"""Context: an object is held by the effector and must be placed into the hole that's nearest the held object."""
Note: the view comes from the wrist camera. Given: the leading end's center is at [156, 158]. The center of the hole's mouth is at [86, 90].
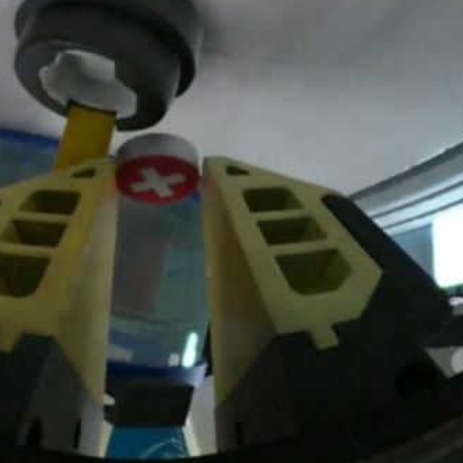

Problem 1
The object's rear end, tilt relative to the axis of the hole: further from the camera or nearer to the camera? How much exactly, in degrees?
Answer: Nearer, 17°
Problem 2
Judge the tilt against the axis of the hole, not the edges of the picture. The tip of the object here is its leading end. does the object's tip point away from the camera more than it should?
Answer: yes
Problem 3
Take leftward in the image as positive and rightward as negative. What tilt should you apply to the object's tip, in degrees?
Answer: -9°
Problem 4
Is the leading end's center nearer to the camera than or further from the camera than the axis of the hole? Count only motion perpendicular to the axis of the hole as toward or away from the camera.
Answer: Further
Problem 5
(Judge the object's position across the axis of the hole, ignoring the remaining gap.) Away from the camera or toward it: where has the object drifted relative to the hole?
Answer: Away from it
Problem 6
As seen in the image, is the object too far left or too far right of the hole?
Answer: Too far right
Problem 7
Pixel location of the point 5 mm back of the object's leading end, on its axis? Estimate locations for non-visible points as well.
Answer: [157, 173]
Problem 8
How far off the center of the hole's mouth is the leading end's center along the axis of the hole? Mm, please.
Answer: 8 mm
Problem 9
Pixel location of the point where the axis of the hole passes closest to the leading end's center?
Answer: [76, 118]
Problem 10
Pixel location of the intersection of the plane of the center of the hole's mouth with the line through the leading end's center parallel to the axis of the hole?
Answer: [163, 131]
